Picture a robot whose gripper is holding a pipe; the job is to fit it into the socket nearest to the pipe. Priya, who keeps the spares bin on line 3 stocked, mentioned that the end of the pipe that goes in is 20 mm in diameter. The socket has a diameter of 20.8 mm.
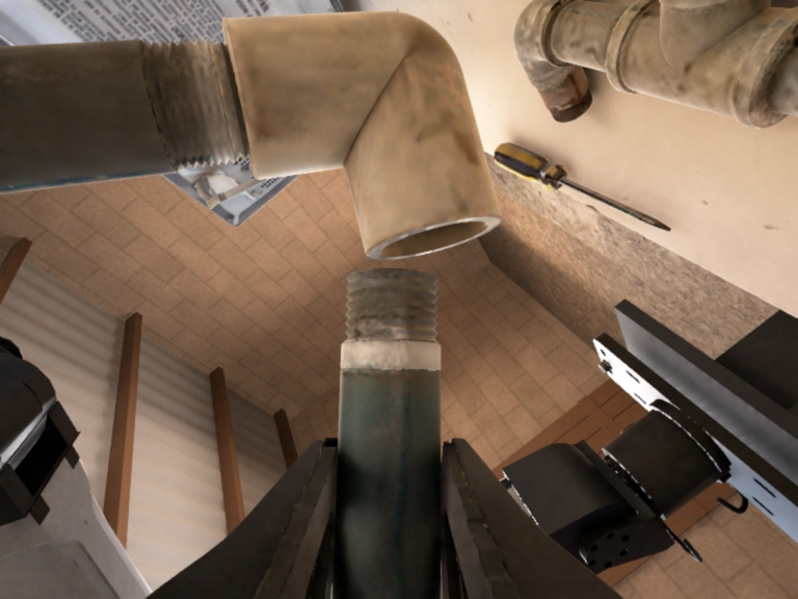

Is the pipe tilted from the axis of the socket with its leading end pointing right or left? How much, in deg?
14.4° right
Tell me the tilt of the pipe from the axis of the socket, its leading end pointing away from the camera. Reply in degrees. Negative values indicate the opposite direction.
5.9
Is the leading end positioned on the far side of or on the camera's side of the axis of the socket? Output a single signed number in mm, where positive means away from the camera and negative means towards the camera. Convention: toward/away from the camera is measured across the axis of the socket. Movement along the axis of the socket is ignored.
10.4
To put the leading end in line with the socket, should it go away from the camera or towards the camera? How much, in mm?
10.4 mm towards
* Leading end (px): (392, 278)
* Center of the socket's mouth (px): (433, 240)
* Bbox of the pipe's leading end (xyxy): [346, 267, 438, 287]
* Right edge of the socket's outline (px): (486, 226)
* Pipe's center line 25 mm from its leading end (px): (390, 394)
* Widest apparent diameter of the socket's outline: 108 px
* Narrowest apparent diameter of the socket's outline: 20 px
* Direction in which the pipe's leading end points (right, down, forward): [0.02, -0.99, 0.17]
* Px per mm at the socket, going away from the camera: 1.0
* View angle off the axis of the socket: 79.3°
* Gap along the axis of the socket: 3.9 mm
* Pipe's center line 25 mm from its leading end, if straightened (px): (420, 390)
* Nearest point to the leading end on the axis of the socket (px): (438, 259)
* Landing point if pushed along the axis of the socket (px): (388, 261)
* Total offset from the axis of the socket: 14.6 mm
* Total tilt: 15.6°
